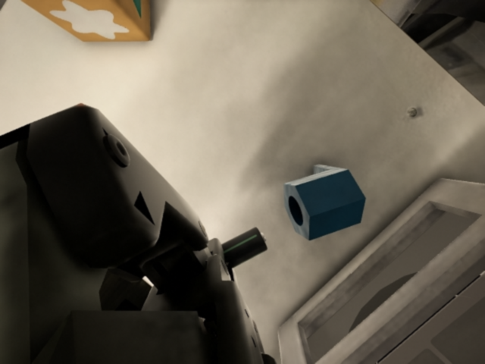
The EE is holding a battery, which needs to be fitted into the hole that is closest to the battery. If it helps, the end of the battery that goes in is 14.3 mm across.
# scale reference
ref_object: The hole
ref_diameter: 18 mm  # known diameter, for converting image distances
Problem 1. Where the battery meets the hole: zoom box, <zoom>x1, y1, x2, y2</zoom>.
<zoom>190, 150, 330, 290</zoom>
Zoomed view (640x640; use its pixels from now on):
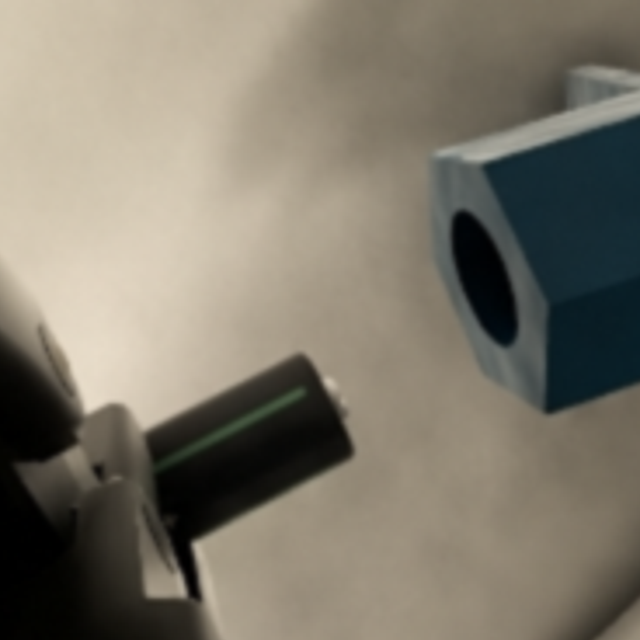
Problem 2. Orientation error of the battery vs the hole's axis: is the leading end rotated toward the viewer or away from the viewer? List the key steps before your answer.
If it were straight, the battery would be seen about 80° from end-on
It's seen about 87° from end-on
Its tail end leans 87 - 80 = 7° away from the viewer, so its leading end points toward the viewer
So: Toward
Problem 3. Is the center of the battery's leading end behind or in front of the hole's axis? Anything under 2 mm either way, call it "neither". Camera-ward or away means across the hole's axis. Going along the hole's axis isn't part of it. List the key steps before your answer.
Leading end at (340, 395), hole at (482, 278)
Gap along the axis ≈ 22.1 mm
Pushed straight in, it lands at (505, 340)
Its miss has a component of 0.1 px toward the viewer
Scale that way ≈ 2.68 px/mm
Offset = 0.1 / 2.68 = 0.0 mm
So: neither
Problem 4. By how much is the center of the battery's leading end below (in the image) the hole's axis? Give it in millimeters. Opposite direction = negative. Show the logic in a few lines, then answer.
Leading end at (340, 395), hole at (482, 278)
Gap along the axis ≈ 22.1 mm
Pushed straight in, it lands at (505, 340)
Its miss has a component of 66.0 px toward the bottom of the picture
Scale that way ≈ 8.19 px/mm
Offset = 66.0 / 8.19 = 8.1 mm
So: +8.1
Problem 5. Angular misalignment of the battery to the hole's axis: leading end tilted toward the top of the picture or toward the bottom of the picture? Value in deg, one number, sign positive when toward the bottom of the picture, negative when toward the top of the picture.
-8
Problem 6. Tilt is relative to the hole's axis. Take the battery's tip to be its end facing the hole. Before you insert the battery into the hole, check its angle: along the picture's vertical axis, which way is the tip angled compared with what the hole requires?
Up
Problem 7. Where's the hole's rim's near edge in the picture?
(506, 268)
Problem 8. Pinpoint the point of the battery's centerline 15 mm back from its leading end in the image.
(228, 452)
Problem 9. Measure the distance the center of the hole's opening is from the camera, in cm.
13.9 cm
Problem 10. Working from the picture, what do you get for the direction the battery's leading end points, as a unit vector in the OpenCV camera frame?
[0.90, -0.44, 0.07]
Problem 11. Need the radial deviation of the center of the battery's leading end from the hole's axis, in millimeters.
8.1 mm
